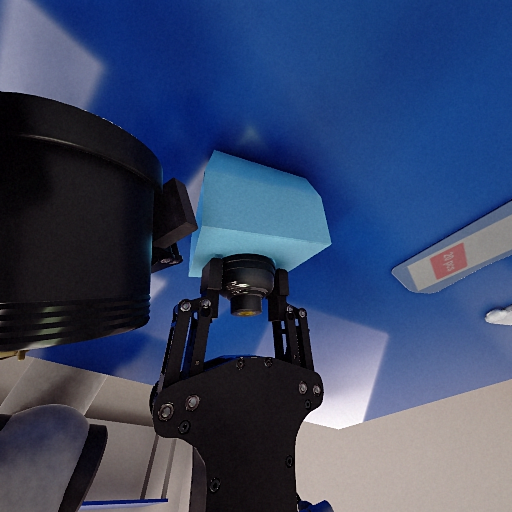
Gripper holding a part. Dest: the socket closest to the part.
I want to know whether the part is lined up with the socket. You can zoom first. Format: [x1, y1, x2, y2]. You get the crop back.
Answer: [180, 230, 310, 360]
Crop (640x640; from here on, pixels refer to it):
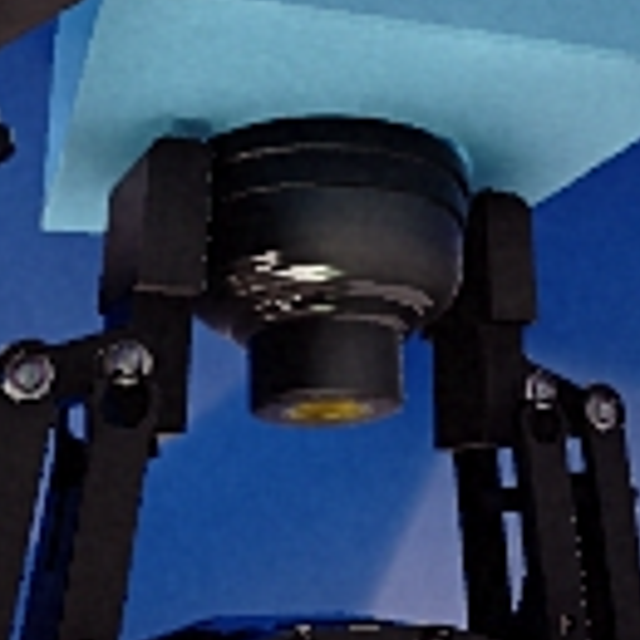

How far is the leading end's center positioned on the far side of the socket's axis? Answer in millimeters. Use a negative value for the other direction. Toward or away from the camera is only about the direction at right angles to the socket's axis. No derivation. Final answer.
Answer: -3

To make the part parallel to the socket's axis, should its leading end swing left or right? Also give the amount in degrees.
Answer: 0 deg

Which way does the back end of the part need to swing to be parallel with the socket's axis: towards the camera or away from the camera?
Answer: Away

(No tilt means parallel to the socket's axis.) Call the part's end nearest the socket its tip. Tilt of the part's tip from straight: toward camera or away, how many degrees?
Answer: Away, 5°
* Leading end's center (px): (319, 183)
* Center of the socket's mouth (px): (317, 178)
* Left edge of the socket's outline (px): (163, 185)
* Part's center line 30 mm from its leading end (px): (326, 402)
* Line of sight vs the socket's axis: 70 deg
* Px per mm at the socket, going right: 7.1
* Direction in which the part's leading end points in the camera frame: [-0.06, -0.88, 0.46]
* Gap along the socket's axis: 2 mm
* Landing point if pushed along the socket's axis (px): (318, 171)
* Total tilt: 5 deg
